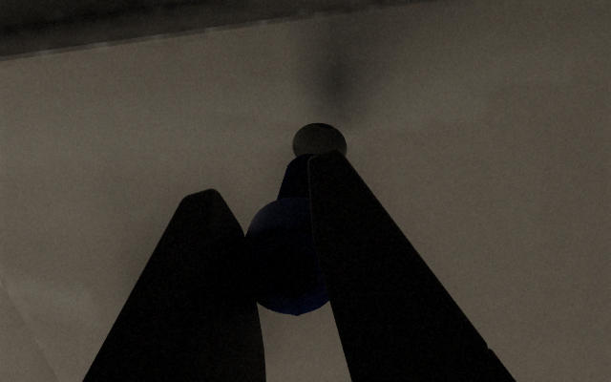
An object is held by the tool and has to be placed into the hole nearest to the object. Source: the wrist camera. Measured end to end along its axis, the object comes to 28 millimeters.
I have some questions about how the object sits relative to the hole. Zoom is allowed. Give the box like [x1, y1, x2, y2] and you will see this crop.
[150, 60, 440, 350]
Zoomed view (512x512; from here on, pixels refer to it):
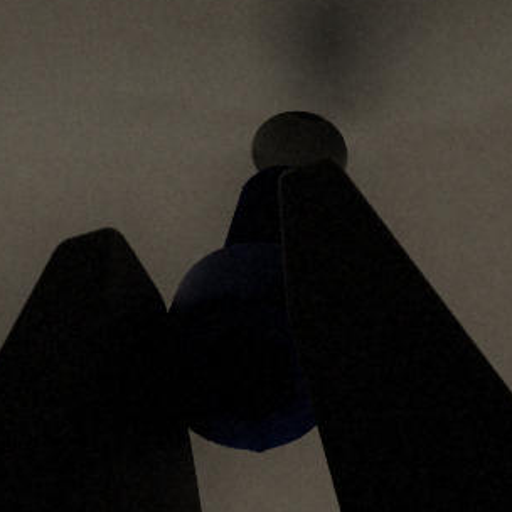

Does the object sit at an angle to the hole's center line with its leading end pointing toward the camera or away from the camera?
Away

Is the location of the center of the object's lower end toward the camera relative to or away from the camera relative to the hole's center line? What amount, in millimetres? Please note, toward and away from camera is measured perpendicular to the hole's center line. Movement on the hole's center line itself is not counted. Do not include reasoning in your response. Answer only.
Toward, 0.1 mm
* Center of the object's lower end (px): [284, 205]
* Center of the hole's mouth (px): [299, 154]
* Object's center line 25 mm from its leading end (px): [250, 351]
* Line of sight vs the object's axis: 25°
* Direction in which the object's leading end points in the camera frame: [0.10, -0.43, 0.90]
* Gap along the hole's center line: 9.0 mm
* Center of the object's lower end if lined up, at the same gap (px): [286, 207]
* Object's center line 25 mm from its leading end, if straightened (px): [236, 399]
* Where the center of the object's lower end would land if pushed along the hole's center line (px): [297, 152]
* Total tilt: 10°
